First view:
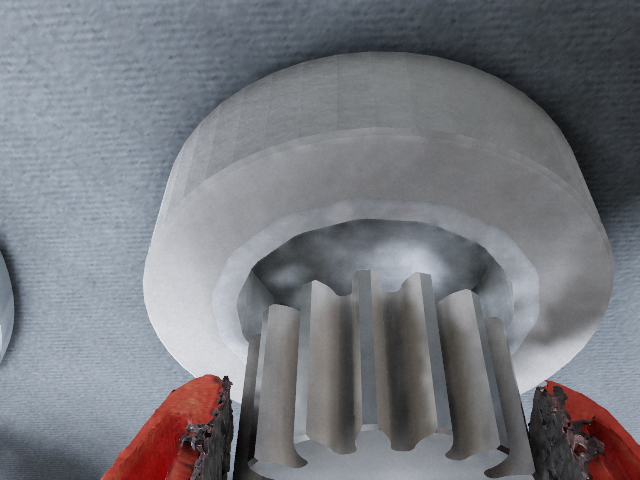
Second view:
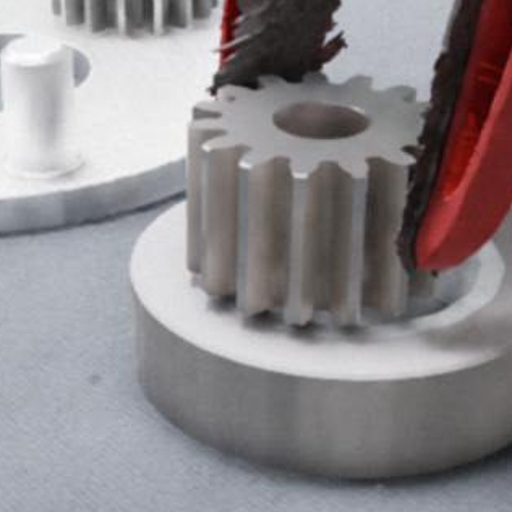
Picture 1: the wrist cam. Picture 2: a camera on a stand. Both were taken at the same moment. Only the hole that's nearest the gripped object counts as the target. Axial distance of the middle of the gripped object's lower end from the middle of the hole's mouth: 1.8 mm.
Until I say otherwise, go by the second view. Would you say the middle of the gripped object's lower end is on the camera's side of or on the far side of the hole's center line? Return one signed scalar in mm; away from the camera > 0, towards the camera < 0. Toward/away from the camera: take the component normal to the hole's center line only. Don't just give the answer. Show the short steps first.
The second view: leading end at (314, 263), hole at (347, 259)
The first view: leading end at (376, 354), hole at (374, 318)
Let g be the gap along the axis, d the offset away from the second view's camera, and s the offset to the right in the second view
s ≈ -5.4 mm
In the second view it looks -1.0 mm out along the axis: 0.88 g + 0.48 d + 0.01 s = -1.0
In the first view it looks 6.0 mm out along the axis: 0.79 g - 0.42 d - 0.44 s = 6.0
Solving: g = 1.8 mm, d = -5.3 mm
Final answer: -5.3

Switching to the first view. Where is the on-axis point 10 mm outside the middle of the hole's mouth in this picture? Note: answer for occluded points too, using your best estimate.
(377, 371)

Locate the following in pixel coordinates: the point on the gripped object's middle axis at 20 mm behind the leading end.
(382, 468)

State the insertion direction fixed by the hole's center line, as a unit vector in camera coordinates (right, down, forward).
[0.02, -0.71, 0.70]

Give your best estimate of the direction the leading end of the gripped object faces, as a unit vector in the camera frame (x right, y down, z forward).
[0.02, -0.70, 0.72]

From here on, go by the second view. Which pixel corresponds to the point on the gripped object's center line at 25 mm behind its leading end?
(321, 123)

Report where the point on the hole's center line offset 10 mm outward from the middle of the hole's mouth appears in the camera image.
(350, 205)

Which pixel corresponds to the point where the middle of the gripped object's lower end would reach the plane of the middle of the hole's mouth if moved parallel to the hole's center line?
(314, 273)

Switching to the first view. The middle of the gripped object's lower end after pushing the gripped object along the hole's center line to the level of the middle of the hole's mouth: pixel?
(375, 345)

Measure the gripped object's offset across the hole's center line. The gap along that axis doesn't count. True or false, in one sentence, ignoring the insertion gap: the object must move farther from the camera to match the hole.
False, it must not move farther from the camera.
